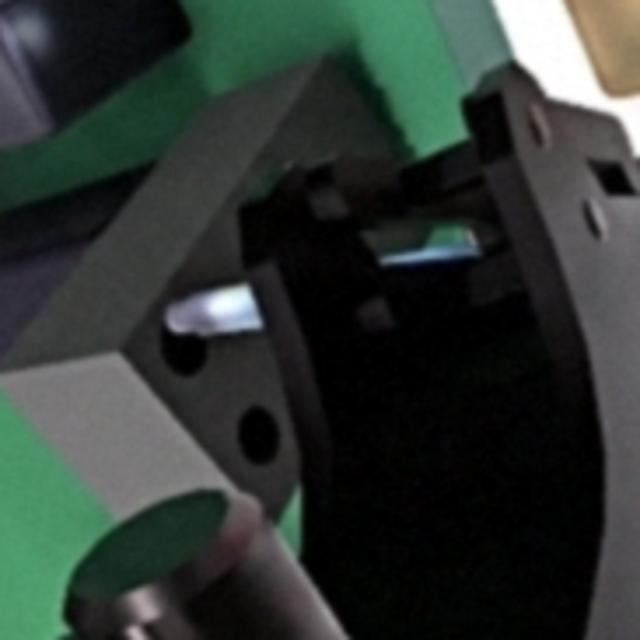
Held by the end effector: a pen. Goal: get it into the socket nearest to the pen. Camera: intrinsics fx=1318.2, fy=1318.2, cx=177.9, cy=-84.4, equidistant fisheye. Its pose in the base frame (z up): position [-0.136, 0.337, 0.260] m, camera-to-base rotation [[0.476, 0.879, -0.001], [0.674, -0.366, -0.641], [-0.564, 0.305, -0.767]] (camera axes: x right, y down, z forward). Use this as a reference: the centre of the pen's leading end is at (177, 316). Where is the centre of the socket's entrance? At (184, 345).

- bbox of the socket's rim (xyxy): [160, 315, 207, 376]
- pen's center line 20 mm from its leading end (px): (247, 306)
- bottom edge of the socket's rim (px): (191, 376)
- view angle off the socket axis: 44°
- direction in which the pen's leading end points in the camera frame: [-0.62, 0.32, 0.71]
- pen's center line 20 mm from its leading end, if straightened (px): (252, 299)
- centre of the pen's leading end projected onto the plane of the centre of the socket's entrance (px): (162, 320)
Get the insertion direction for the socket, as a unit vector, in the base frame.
[0.00, -1.00, 0.00]
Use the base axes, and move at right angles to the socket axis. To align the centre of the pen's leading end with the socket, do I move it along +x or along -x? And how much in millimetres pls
+x, 7 mm
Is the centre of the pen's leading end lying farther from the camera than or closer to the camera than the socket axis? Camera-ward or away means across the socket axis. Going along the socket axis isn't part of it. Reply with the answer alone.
closer
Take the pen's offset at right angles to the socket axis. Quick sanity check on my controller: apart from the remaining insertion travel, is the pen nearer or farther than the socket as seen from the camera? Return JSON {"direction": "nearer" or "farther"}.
{"direction": "nearer"}
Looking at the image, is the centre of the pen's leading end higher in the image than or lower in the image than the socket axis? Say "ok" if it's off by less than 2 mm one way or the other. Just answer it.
higher
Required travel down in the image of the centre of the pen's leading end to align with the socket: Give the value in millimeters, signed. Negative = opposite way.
6
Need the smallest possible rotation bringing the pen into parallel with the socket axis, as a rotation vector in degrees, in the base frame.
[-6, 0, 1]
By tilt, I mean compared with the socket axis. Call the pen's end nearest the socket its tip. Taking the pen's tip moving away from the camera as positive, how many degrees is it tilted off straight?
5°
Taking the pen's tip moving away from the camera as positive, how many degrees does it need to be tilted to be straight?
-5°
